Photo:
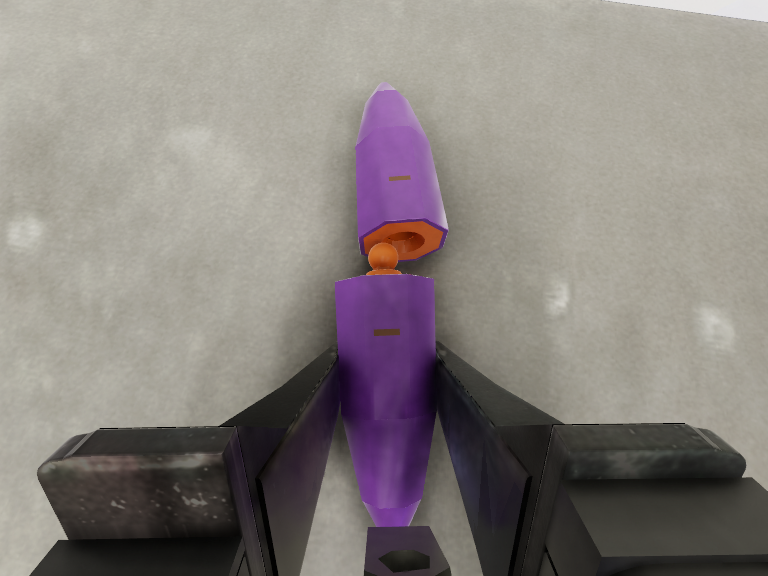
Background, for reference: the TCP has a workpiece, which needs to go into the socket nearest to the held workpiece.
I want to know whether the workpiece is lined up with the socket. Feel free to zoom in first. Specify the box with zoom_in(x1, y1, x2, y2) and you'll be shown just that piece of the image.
zoom_in(300, 150, 490, 340)
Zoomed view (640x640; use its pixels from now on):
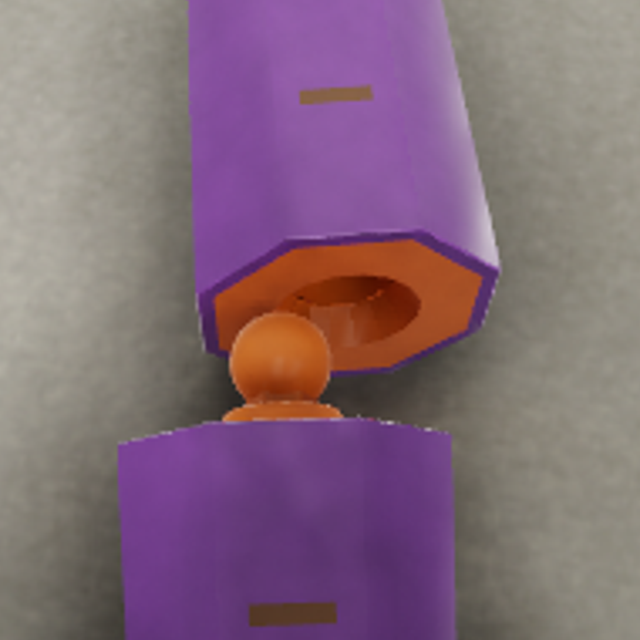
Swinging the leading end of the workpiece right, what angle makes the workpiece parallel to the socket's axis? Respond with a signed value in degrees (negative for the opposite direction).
-4
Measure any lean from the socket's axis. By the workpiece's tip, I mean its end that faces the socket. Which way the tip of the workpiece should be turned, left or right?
It should be turned to the left.
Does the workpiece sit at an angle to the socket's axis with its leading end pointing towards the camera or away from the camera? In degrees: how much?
12° towards
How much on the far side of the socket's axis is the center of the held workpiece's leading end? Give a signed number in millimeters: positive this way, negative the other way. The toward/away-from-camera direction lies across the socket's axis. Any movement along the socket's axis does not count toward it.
-7.8
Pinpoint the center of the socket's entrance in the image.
x=346, y=312
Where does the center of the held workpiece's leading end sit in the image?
x=278, y=314
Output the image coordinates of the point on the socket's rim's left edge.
x=274, y=320
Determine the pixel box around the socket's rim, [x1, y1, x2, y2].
[274, 276, 416, 345]
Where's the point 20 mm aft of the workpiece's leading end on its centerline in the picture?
x=285, y=495
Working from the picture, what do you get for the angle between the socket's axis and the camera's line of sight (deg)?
63
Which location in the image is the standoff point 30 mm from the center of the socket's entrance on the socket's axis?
x=375, y=561
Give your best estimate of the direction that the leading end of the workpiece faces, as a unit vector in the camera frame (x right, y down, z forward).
[-0.03, -0.99, 0.15]
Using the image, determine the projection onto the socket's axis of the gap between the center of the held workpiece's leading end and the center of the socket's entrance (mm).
3.3
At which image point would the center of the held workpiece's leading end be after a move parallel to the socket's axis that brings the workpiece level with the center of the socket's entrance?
x=276, y=287
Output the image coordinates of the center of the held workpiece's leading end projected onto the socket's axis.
x=349, y=338
